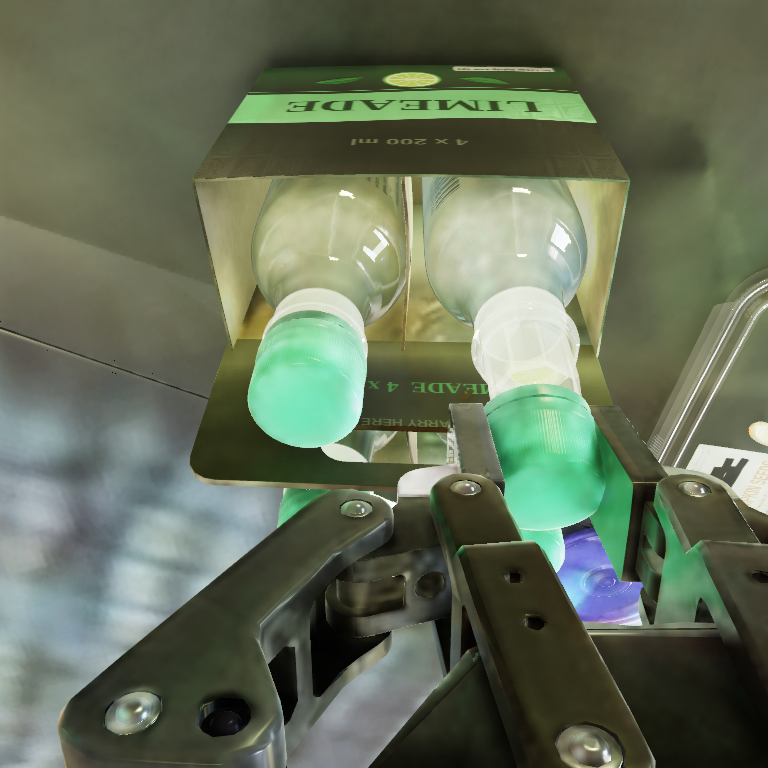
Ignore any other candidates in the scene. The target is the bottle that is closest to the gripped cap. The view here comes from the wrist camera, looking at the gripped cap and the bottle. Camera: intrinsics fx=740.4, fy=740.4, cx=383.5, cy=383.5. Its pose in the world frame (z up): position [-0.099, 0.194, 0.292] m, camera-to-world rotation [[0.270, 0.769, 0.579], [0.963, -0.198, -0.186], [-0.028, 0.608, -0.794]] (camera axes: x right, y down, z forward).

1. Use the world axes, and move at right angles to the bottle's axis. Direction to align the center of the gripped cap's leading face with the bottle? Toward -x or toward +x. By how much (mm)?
-x, 5 mm
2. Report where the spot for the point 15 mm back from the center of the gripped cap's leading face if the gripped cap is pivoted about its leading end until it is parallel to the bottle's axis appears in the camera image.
(542, 469)
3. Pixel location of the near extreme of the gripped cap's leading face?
(524, 384)
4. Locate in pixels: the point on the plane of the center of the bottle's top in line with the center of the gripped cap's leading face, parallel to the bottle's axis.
(531, 416)
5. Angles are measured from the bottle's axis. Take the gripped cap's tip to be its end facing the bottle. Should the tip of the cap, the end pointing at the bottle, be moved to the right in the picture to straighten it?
No
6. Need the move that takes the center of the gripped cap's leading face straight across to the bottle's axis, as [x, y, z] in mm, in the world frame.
[-4.7, 1.6, 0.0]
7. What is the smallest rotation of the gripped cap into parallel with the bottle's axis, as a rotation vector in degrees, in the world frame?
[-2, -9, 0]
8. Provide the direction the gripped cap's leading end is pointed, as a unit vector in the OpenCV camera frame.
[0.01, -0.72, 0.69]
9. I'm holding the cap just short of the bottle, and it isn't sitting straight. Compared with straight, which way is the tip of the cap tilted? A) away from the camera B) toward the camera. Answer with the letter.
B
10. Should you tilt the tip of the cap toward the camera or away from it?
away
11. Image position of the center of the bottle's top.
(536, 399)
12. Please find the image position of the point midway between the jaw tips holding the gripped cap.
(529, 443)
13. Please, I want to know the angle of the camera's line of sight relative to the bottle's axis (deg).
40°
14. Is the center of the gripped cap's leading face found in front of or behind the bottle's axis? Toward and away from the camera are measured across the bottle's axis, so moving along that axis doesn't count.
behind
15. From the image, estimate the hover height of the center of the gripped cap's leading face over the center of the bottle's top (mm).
2 mm
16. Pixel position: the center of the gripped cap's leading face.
(533, 422)
